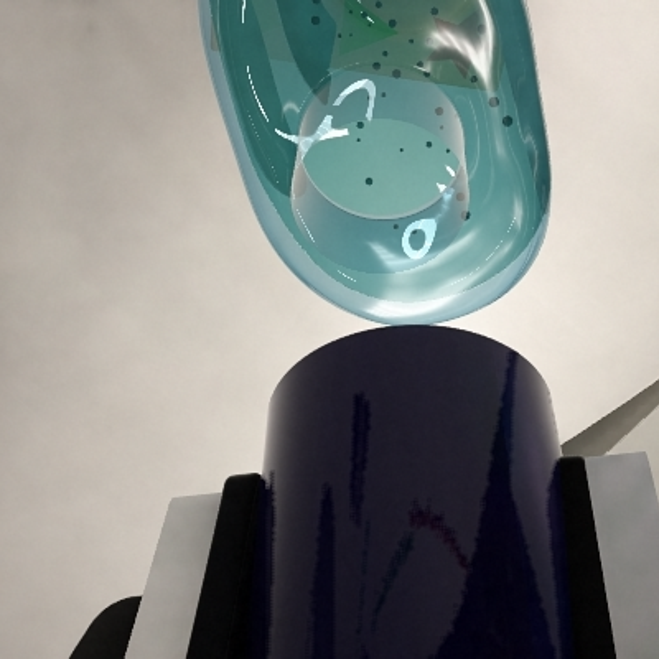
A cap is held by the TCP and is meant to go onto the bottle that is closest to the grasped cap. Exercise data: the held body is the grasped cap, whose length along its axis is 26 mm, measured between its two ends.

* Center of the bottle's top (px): (377, 145)
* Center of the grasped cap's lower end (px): (409, 418)
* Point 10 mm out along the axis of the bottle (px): (376, 201)
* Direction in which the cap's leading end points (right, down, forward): [-0.03, -0.73, 0.68]
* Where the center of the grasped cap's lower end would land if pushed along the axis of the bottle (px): (405, 244)
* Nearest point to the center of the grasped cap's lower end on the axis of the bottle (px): (374, 308)

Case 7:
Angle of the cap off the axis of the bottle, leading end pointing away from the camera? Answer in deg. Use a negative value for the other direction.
-9.1

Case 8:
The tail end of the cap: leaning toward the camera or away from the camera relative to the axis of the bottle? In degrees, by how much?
Away, 9.1 degrees

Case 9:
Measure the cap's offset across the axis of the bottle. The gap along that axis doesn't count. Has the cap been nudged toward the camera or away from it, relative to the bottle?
Away from it
